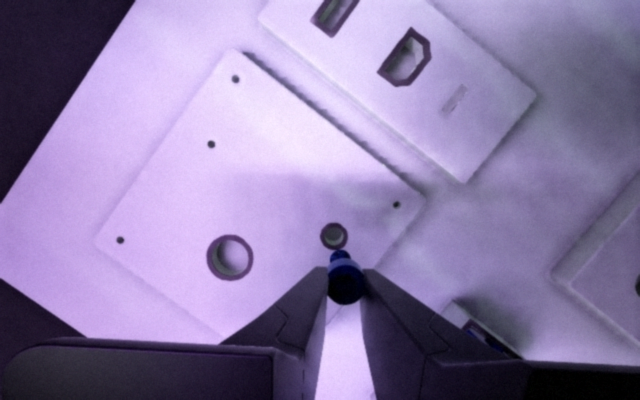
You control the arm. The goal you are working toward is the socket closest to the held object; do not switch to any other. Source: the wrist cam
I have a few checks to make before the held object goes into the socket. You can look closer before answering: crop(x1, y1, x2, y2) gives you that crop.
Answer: crop(290, 200, 390, 300)
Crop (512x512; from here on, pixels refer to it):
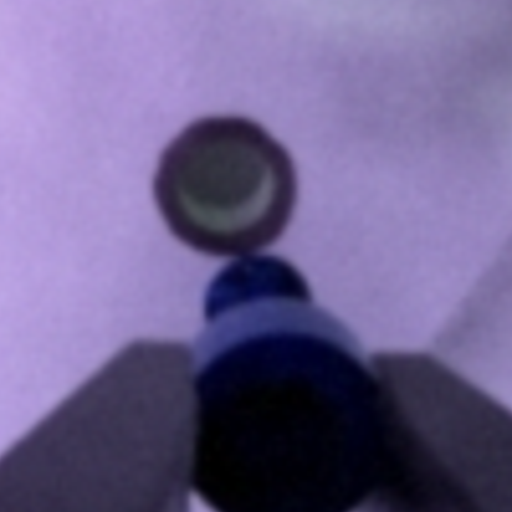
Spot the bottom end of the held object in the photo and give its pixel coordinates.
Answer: [257, 303]
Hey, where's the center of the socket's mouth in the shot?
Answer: [225, 187]
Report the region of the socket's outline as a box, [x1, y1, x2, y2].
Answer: [176, 139, 274, 235]
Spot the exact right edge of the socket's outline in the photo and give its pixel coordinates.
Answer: [274, 187]
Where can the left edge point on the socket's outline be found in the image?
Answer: [176, 187]
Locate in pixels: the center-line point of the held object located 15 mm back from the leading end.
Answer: [270, 366]
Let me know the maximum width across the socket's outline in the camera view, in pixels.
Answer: 99
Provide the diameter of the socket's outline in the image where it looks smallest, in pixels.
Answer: 96
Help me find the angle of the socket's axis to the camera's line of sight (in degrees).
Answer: 13
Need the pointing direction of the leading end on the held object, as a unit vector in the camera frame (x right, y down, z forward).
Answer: [0.01, -0.10, 0.99]
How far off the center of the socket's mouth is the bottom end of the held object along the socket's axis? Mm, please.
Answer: Unclear from nearly end-on: roughly 14 to 30 mm. A look from the side would settle it.
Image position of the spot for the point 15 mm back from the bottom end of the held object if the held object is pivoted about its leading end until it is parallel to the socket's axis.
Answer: [271, 369]
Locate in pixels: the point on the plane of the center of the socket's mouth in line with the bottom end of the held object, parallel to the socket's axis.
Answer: [243, 236]
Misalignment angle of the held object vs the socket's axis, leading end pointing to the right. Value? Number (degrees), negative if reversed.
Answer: 0
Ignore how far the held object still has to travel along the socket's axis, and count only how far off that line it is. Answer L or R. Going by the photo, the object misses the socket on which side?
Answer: R
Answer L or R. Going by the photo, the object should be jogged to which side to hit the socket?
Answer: L
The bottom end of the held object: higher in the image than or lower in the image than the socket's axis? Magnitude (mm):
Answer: 4.5 mm lower
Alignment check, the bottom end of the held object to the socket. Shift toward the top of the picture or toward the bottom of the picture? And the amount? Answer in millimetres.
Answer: 4.5 mm up
